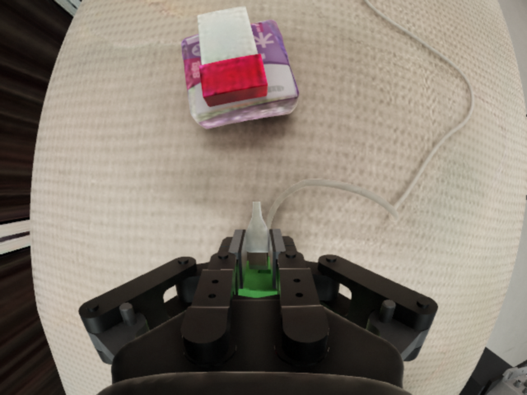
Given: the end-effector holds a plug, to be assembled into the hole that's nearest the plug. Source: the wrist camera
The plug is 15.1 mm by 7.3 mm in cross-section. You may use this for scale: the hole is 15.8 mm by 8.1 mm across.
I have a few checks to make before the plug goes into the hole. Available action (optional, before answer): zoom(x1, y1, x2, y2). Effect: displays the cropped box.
zoom(200, 190, 320, 310)
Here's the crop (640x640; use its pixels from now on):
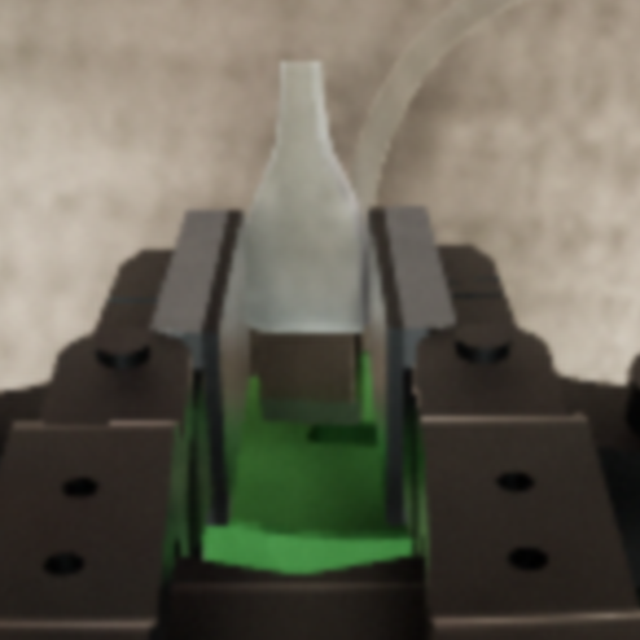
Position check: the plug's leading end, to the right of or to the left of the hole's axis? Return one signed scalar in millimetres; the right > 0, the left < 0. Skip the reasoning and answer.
-7.3
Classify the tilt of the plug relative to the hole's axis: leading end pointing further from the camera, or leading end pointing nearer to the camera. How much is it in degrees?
nearer, 2°
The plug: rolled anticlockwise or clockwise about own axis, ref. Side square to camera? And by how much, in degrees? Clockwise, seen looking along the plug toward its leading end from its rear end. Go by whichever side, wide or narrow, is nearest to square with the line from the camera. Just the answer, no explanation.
clockwise, 14°
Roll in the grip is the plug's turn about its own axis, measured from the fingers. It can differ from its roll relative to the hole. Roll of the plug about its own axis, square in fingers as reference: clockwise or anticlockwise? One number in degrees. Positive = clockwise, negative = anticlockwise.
14
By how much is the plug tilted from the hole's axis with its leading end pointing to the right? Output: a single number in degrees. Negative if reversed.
0
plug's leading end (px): (312, 420)
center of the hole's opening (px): (372, 433)
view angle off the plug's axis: 72°
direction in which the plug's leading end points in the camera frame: [0.03, 1.00, 0.03]
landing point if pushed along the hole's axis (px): (312, 436)
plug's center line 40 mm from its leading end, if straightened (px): (302, 96)
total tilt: 2°
